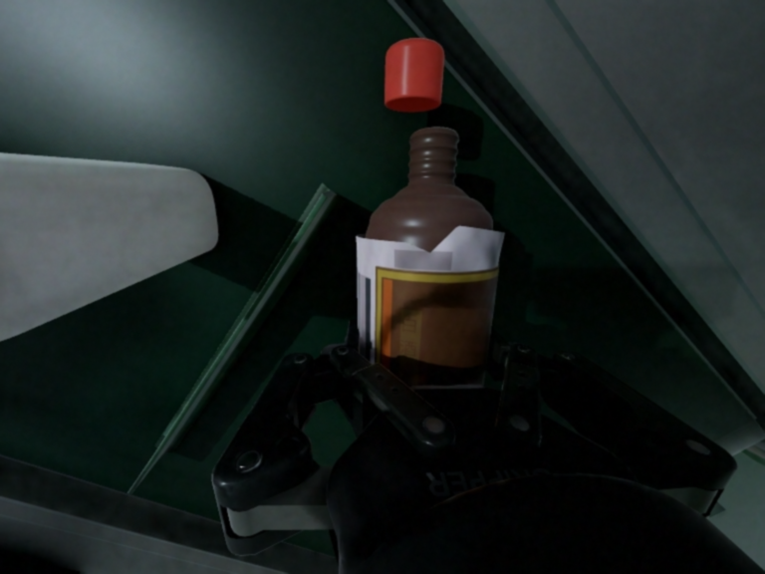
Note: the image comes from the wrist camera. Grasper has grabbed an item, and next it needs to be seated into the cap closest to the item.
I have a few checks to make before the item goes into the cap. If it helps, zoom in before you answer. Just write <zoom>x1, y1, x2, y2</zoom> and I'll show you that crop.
<zoom>320, 30, 620, 330</zoom>
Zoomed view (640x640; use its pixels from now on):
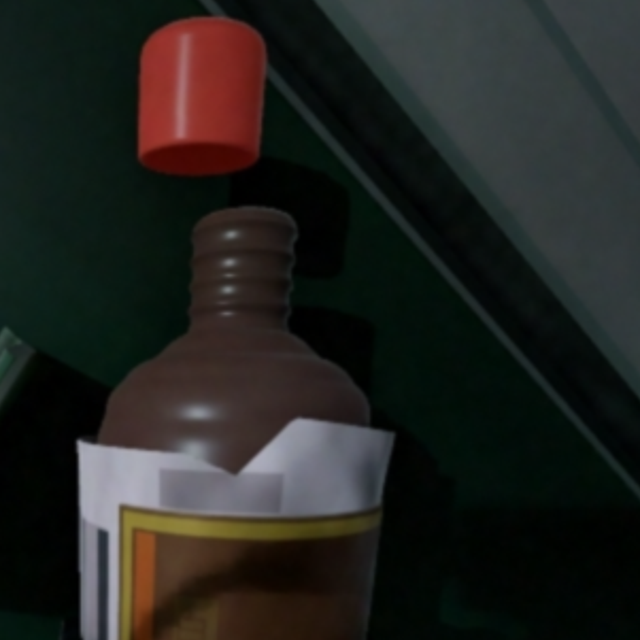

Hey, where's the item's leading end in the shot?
(244, 224)

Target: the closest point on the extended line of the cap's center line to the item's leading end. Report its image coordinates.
(194, 227)

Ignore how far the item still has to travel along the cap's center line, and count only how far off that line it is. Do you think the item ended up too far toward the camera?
Yes

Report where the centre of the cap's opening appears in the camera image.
(197, 160)

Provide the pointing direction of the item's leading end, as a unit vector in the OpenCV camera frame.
[0.02, -0.97, -0.24]

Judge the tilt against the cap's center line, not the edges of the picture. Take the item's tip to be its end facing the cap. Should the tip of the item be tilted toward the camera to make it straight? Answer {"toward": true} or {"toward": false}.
{"toward": true}

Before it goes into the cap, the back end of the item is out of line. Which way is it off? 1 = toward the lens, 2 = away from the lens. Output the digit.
1

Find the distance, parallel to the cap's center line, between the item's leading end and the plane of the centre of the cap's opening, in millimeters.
13.4 mm

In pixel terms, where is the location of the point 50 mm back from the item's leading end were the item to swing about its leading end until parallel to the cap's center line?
(227, 440)

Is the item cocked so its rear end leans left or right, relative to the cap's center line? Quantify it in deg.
Right, 0.7 degrees

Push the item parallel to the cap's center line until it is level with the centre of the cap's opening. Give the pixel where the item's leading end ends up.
(249, 154)
